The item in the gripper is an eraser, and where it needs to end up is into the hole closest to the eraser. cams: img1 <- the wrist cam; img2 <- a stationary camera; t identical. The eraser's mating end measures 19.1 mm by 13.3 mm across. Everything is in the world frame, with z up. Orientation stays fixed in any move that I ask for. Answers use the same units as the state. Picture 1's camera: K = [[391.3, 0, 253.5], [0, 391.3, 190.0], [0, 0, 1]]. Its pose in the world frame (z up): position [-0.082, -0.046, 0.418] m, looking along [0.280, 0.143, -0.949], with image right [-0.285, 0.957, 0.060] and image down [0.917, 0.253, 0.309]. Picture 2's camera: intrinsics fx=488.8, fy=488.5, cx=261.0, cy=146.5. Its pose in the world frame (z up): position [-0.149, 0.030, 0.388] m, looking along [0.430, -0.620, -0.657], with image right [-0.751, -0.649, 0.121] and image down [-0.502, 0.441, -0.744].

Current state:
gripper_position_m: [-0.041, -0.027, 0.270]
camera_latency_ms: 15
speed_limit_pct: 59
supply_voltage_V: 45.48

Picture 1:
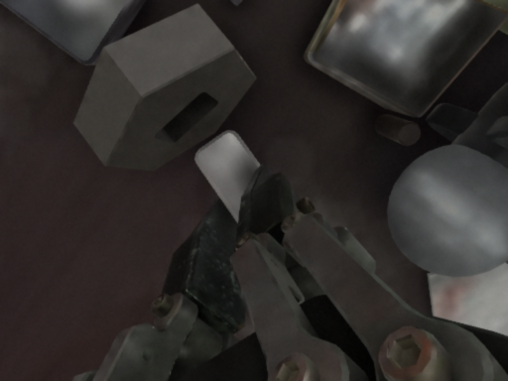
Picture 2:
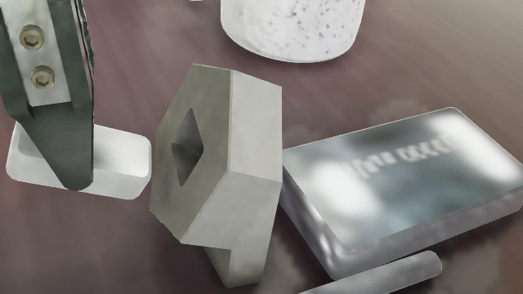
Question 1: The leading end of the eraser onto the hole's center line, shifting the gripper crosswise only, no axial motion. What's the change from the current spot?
[-0.004, -0.005, 0.013]
